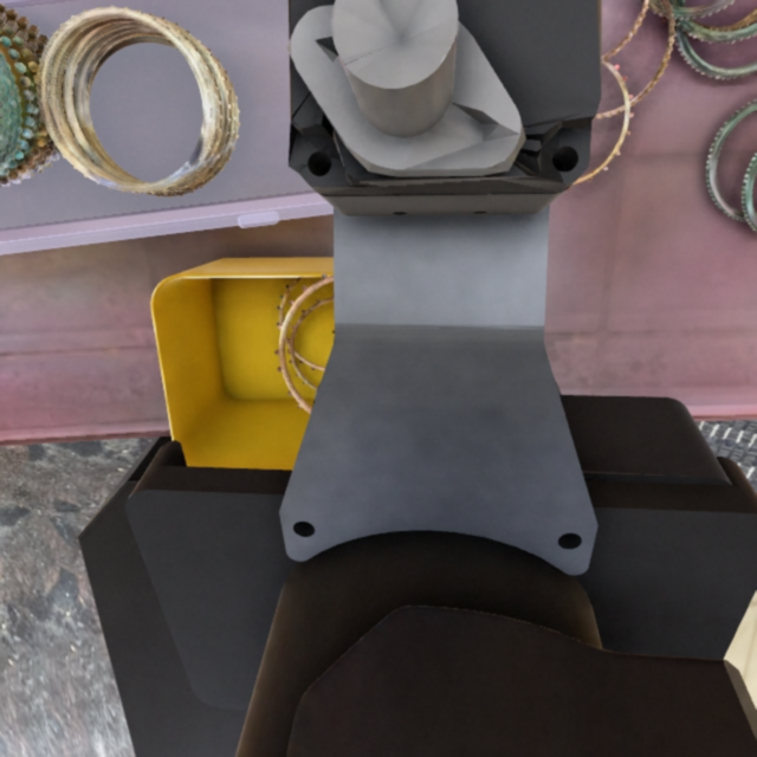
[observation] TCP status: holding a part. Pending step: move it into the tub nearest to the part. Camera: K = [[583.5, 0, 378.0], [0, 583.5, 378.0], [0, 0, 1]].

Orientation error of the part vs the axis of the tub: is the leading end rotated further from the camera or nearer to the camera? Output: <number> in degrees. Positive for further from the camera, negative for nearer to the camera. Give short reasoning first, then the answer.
Leading end at x=359, y=353
10 mm back along its center line: x=354, y=360
If it were straight, that would be at x=359, y=363
The difference has a component of 2.8 px nearer to the camera
At about 2.96 px/mm, that's 2.8 / 2.96 = 0.9 mm
Its back end leans asin(0.9 / 10) = 5° that way, so its leading end points further from the camera
=> 5
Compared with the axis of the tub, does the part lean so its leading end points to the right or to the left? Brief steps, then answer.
Leading end at x=359, y=353
10 mm back along its center line: x=354, y=360
If it were straight, that would be at x=359, y=363
The difference has a component of 5.4 px to the left
At about 3.12 px/mm, that's 5.4 / 3.12 = 1.7 mm
Its back end leans asin(1.7 / 10) = 10° that way, so its leading end points to the right
=> right
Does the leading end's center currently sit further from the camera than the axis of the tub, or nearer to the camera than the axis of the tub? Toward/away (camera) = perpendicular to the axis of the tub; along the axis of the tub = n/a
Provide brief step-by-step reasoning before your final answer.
Leading end at x=359, y=353, tub at x=323, y=377
Gap along the axis ≈ 29.2 mm
Pushed straight in, it lands at x=360, y=330
Its miss has a component of 51.6 px nearer to the camera
Scale that way ≈ 2.44 px/mm
Offset = 51.6 / 2.44 = 21.1 mm
=> nearer
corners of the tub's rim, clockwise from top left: x=151, y=278, x=486, y=274, x=475, y=465, x=179, y=470
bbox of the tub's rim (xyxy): [151, 274, 486, 470]
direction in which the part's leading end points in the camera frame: [0.13, -0.24, 0.96]
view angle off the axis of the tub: 21°
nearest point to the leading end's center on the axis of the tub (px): x=318, y=407
